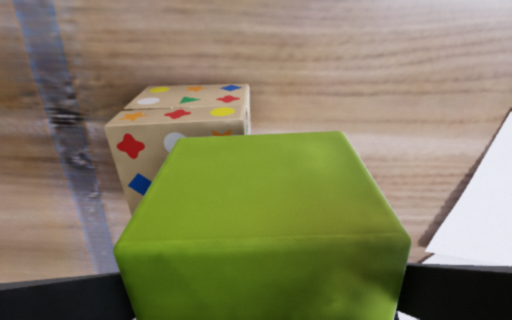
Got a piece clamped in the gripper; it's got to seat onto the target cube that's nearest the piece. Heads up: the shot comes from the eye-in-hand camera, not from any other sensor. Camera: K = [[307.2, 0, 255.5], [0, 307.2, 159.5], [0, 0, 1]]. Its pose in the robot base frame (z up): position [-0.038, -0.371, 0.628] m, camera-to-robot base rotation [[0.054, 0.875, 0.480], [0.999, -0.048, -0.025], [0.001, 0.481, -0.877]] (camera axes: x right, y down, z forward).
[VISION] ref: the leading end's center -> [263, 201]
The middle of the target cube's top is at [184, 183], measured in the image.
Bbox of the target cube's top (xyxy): [101, 118, 252, 234]
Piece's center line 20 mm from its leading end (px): [263, 237]
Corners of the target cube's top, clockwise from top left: [101, 126], [244, 118], [252, 229], [135, 234]
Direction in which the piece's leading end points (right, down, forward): [0.01, -0.46, 0.89]
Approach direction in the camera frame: [0.00, -0.48, 0.88]
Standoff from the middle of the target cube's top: 14.4 mm
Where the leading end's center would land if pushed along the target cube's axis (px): [262, 181]
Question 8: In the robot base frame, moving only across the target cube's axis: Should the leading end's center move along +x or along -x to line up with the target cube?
-x
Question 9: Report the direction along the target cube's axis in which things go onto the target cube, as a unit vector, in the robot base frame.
[0.00, 0.00, -1.00]
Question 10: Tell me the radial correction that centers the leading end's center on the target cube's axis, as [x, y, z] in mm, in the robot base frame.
[-1.0, -33.1, 0.0]
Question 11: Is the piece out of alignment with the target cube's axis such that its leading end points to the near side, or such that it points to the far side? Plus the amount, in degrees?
Far side, 1°
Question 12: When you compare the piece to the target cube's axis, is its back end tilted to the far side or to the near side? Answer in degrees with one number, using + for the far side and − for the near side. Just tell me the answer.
-1
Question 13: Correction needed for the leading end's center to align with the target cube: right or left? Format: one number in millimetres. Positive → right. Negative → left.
-32.3
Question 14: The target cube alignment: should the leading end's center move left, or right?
Left
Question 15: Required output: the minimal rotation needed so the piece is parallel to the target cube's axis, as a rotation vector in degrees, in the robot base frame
[-1, 1, 0]
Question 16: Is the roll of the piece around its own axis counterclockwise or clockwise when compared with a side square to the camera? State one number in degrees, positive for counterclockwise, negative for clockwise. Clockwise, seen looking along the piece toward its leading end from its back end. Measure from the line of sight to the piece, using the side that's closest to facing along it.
+2
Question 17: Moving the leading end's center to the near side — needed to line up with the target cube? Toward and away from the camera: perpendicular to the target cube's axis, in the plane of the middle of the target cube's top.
No
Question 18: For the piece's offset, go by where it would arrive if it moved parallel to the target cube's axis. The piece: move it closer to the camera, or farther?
Farther
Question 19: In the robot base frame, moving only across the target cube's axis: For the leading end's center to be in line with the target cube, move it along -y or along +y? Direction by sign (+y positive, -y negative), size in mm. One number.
-33.1
